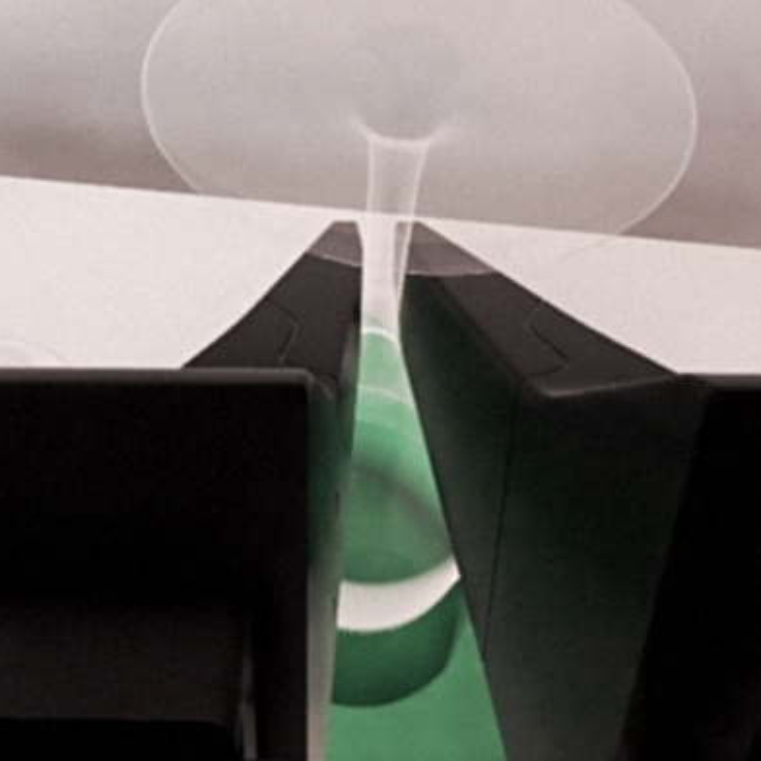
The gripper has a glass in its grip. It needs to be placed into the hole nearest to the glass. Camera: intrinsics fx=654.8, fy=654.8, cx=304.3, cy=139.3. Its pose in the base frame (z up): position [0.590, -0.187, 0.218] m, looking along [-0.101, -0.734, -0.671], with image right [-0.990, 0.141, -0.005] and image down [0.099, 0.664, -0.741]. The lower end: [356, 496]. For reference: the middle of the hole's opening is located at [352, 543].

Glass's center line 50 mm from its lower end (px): [369, 404]
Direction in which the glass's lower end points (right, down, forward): [0.01, 0.73, 0.68]
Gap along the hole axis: 2 mm
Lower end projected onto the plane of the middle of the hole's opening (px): [356, 499]
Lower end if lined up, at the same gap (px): [353, 540]
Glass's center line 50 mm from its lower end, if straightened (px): [369, 399]
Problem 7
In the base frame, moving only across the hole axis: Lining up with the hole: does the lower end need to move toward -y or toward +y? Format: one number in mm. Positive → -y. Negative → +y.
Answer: -9
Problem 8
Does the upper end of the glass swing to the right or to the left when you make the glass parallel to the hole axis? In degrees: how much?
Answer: 0 degrees
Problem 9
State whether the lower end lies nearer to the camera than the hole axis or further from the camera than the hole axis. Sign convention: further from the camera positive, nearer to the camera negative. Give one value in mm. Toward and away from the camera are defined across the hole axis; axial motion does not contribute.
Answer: 10
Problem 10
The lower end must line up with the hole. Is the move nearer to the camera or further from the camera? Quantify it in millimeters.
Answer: Nearer, 10 mm
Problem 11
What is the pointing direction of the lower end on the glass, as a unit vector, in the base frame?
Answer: [0.00, -0.02, -1.00]
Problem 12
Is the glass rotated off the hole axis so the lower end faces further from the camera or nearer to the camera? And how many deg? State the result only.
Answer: Further, 1 degree
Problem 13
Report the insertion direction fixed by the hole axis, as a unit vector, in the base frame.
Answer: [0.00, 0.00, -1.00]
